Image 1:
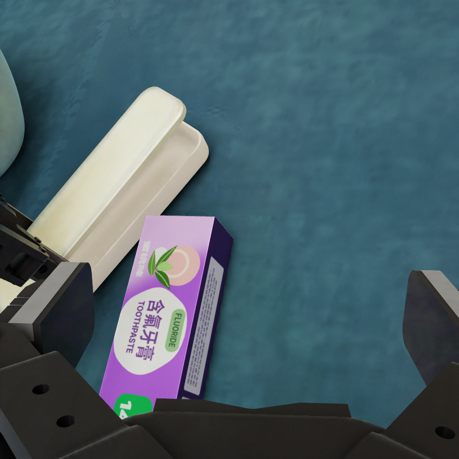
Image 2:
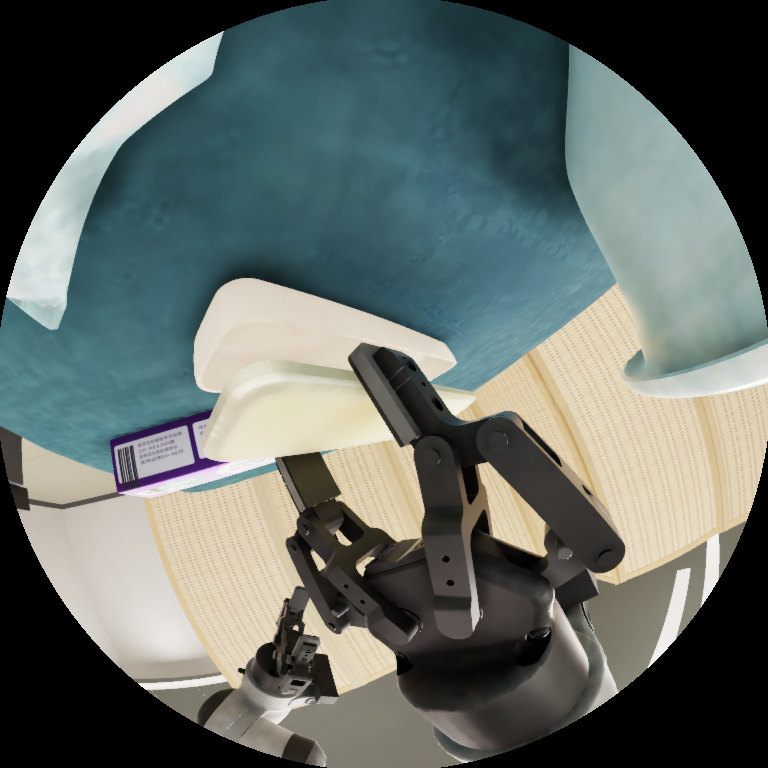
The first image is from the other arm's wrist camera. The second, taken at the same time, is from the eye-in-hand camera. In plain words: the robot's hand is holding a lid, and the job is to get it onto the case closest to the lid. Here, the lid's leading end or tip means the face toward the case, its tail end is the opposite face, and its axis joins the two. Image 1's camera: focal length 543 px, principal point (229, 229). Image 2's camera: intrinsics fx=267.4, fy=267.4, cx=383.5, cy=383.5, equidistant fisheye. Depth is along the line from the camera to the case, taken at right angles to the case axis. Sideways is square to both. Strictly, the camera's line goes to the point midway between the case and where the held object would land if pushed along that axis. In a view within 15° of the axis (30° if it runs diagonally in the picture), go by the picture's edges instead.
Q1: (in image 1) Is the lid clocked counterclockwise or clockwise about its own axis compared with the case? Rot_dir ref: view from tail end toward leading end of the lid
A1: Clockwise
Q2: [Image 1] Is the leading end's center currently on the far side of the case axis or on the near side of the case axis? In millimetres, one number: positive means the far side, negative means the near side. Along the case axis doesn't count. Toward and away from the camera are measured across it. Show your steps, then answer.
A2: Image 1: leading end at (86, 201), case at (105, 217)
Image 2: leading end at (393, 411), case at (374, 371)
Let g be the gap along the axis, d the offset away from image 1's camera, and s the offset downward in image 1
s ≈ 0.2 mm
In image 1 it looks 17.8 mm out along the axis: 0.67 g + 0.74 d = 17.8
In image 2 it looks 24.9 mm out along the axis: 0.94 g - 0.17 d - 0.28 s = 24.9
Solving: g = 26.6 mm, d = 0.0 mm
Final answer: 0.0
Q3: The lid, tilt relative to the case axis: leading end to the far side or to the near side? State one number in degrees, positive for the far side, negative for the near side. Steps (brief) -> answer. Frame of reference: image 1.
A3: If it were straight, the lid would be seen about 44° from end-on
It's seen about 53° from end-on
Its tail end leans 53 - 44 = 9° to the far side, so its leading end points to the near side
Final answer: -9
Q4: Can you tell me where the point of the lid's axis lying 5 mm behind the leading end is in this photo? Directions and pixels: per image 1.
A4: (81, 198)
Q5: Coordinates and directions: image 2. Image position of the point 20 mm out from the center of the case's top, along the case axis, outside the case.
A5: (388, 401)
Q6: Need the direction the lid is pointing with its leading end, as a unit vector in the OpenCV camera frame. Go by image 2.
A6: [-0.47, -0.79, 0.39]
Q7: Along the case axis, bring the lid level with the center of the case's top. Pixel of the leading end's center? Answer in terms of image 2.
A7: (374, 371)
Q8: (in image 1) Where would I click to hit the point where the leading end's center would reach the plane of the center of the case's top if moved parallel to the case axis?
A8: (105, 217)
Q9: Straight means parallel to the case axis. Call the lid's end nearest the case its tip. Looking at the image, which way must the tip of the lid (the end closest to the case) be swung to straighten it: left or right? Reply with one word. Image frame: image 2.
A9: right
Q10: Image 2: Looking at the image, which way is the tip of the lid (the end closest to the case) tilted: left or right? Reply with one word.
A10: left
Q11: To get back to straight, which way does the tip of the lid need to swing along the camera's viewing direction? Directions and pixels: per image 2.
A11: Toward the camera
